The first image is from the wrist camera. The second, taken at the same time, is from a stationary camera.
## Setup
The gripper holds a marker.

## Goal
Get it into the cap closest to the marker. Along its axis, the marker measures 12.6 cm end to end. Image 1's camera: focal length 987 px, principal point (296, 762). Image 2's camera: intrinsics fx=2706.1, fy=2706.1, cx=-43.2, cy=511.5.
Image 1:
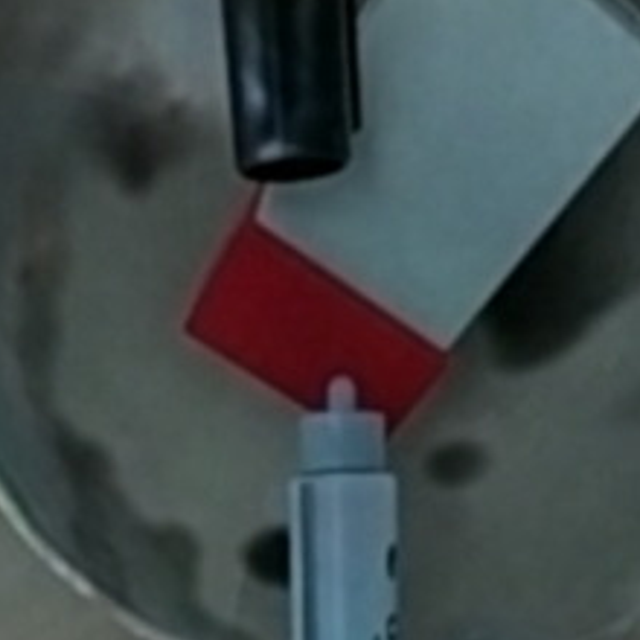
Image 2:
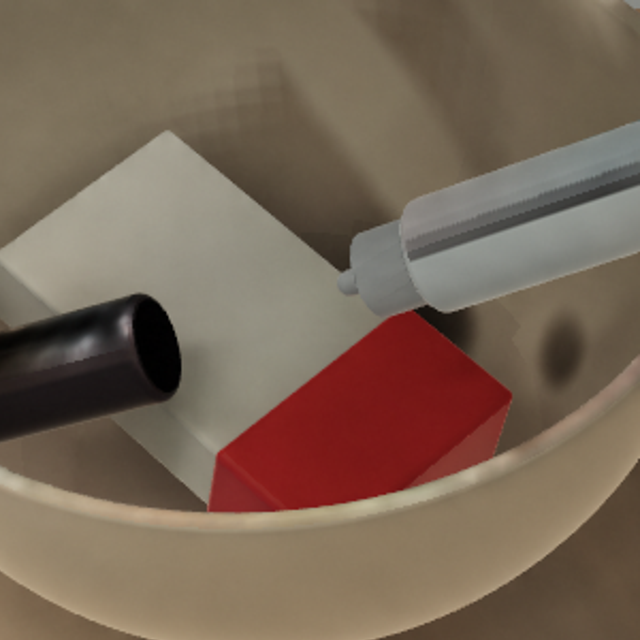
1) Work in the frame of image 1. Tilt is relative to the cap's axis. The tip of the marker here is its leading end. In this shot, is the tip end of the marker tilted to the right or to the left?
It's tilted to the right.
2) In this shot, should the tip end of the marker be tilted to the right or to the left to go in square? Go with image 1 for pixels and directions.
It should be tilted to the left.
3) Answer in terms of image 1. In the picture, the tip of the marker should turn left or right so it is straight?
left
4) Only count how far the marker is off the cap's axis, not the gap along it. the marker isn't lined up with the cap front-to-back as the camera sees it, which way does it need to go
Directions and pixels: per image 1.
forward, toward the camera
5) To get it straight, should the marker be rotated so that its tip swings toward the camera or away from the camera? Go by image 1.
Toward the camera
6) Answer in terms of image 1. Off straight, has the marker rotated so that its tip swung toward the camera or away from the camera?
Away from the camera
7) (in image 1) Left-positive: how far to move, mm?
4.3 mm
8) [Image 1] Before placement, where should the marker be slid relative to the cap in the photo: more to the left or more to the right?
It should be slid more to the left.
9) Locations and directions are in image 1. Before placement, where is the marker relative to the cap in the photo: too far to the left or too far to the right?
It's too far to the right.
